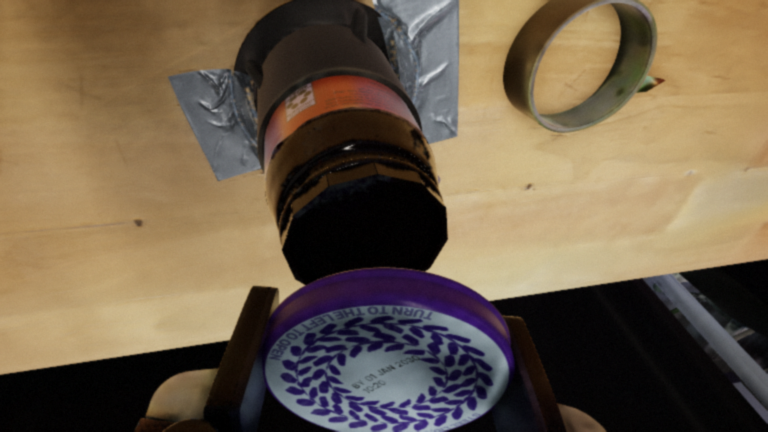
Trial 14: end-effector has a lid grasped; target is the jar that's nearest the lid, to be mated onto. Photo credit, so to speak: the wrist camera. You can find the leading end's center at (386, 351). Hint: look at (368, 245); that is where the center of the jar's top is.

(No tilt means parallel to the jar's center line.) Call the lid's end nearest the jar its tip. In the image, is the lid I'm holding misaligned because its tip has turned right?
Yes
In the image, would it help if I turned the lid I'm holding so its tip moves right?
No
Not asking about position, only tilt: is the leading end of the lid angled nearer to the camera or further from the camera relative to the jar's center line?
further
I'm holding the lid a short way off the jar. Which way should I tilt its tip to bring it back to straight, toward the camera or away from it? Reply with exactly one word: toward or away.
toward
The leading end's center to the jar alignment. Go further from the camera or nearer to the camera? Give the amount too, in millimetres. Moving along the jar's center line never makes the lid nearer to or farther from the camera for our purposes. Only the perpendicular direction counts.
0.5 mm further
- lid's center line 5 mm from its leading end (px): (386, 368)
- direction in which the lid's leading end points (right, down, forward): [0.02, -0.61, 0.79]
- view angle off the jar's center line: 45.4 degrees
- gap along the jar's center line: 42.1 mm
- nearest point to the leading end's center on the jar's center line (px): (396, 349)
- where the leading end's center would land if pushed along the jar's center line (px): (360, 246)
